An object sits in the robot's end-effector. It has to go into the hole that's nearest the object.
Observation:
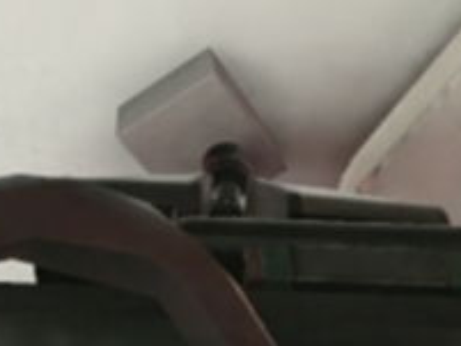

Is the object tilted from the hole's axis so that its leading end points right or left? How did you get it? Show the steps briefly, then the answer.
Leading end at [228, 174]
10 mm back along its center line: [227, 194]
If it were straight, that would be at [232, 194]
The difference has a component of 5.0 px left
At about 3.8 px/mm, that's 5.0 / 3.8 = 1.3 mm
Its rear end leans asin(1.3 / 10) = 7° that way, so its leading end points right
Answer: Right
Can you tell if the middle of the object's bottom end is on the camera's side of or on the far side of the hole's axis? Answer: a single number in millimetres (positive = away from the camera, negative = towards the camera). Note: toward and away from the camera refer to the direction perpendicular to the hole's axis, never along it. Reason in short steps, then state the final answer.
Leading end at [228, 174], hole at [225, 162]
Gap along the axis ≈ 9.9 mm
Pushed straight in, it lands at [225, 156]
Its miss has a component of 5.8 px towards the camera
Scale that way ≈ 2.94 px/mm
Offset = 5.8 / 2.94 = 2.0 mm
Answer: -2.0
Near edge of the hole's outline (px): [221, 142]
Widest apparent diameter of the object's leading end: 46 px
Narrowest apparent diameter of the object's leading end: 39 px
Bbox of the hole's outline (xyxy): [202, 142, 247, 181]
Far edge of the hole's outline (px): [228, 181]
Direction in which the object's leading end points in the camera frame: [0.04, -0.51, 0.86]
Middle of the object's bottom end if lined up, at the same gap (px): [228, 180]
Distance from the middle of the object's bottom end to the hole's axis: 2.0 mm
